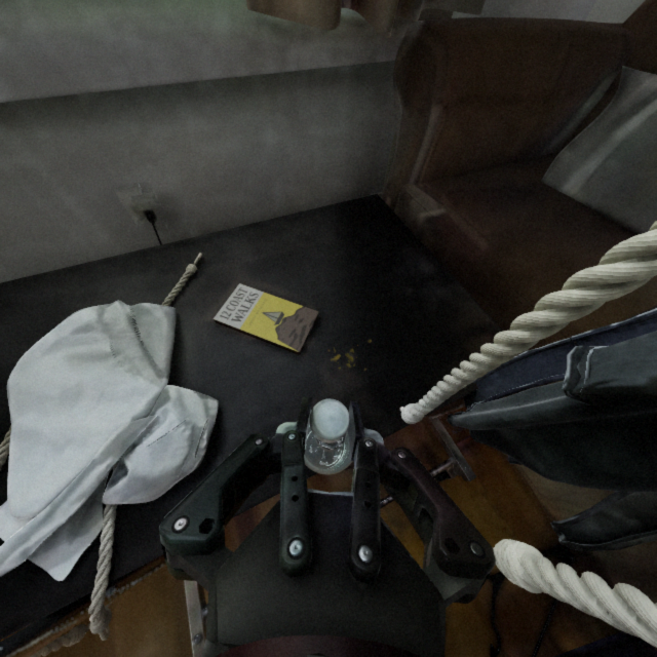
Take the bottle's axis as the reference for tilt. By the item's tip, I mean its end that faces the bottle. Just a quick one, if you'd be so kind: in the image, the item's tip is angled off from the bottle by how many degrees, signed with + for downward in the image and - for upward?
+6°
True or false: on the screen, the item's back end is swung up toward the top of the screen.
True
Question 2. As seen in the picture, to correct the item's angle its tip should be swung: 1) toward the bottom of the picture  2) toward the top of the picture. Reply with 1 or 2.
2
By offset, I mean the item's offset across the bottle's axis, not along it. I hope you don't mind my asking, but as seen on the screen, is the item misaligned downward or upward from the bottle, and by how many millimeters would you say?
Upward, 6.1 mm
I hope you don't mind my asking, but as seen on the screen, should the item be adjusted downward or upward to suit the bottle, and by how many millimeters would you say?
Downward, 6.1 mm
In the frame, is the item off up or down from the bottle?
up
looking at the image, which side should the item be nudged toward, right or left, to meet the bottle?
right
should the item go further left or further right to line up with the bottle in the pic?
further right
